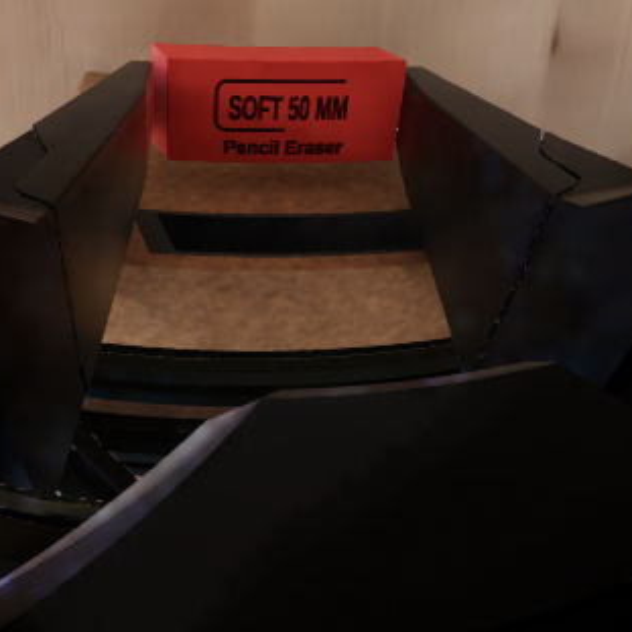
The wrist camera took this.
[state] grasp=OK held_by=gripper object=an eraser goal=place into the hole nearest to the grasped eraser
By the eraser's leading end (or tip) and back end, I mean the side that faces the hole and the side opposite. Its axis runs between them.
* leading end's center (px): (270, 153)
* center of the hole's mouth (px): (294, 234)
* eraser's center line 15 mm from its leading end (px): (275, 80)
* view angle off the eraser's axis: 58°
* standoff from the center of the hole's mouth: 9 mm
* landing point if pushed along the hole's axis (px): (267, 191)
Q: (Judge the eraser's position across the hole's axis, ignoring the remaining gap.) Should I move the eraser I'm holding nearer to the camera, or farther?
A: I should move it nearer.
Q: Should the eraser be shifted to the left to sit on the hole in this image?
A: No
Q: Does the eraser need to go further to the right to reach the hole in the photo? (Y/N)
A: Y
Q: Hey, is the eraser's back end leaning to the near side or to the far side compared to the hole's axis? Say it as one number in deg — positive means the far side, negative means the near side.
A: -1
